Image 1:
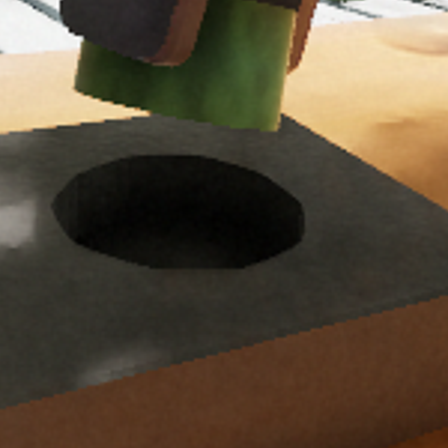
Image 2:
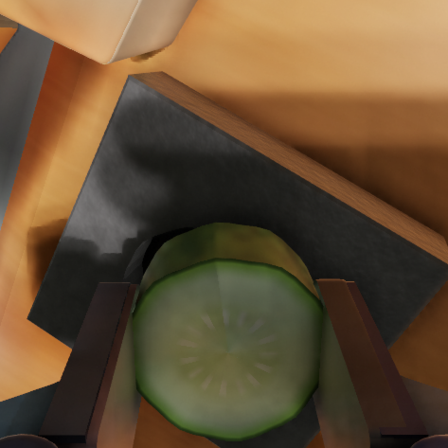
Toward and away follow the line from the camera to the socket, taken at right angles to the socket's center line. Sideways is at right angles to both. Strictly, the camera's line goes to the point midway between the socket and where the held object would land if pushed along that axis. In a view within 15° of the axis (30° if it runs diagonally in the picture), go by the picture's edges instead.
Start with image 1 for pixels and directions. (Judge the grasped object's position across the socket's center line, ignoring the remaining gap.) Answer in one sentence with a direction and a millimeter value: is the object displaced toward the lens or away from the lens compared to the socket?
It is displaced 13 mm away from the lens.

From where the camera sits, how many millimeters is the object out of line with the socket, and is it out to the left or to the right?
1 mm, to the left

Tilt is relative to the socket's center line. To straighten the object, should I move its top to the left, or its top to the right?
Top to the left

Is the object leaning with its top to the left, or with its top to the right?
Top to the right

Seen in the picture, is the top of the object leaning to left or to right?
right

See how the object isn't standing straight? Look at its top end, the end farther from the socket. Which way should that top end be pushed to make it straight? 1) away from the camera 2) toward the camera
2
